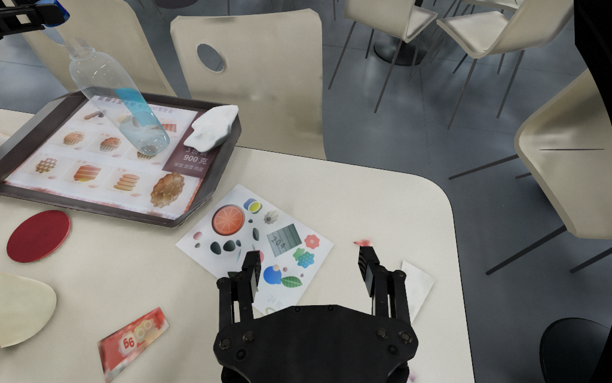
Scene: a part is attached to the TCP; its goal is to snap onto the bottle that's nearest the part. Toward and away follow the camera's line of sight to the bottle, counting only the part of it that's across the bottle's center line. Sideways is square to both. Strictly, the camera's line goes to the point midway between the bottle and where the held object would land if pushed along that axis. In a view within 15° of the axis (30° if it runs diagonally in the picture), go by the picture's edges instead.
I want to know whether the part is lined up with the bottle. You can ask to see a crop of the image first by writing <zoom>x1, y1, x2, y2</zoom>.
<zoom>10, 0, 110, 100</zoom>
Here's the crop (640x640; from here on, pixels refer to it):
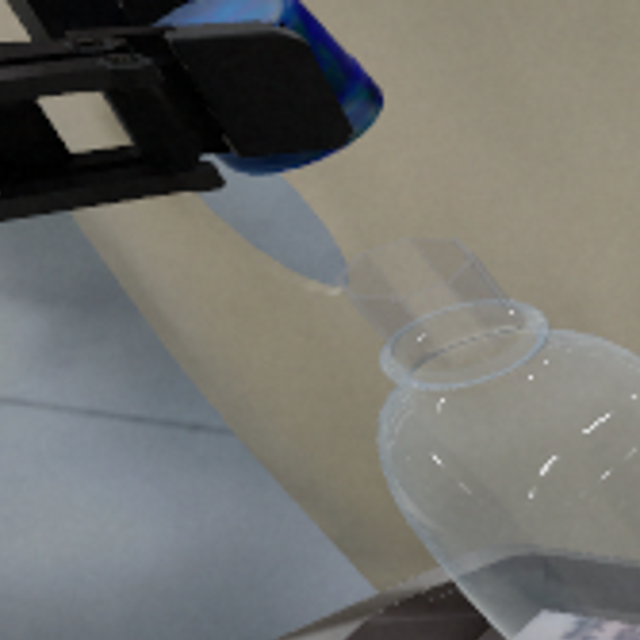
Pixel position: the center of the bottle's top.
x=405, y=267
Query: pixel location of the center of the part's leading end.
x=304, y=127
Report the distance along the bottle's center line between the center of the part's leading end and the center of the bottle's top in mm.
23 mm
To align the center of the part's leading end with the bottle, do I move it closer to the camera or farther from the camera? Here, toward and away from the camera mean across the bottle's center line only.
Closer
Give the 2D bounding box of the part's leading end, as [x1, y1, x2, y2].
[222, 80, 385, 176]
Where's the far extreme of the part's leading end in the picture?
x=281, y=97
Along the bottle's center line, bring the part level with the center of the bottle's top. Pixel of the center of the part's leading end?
x=403, y=252
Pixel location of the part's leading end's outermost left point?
x=225, y=165
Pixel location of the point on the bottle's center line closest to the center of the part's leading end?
x=306, y=142
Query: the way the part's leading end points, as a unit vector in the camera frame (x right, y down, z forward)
[0.08, 0.43, 0.90]
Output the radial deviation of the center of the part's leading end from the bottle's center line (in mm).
7
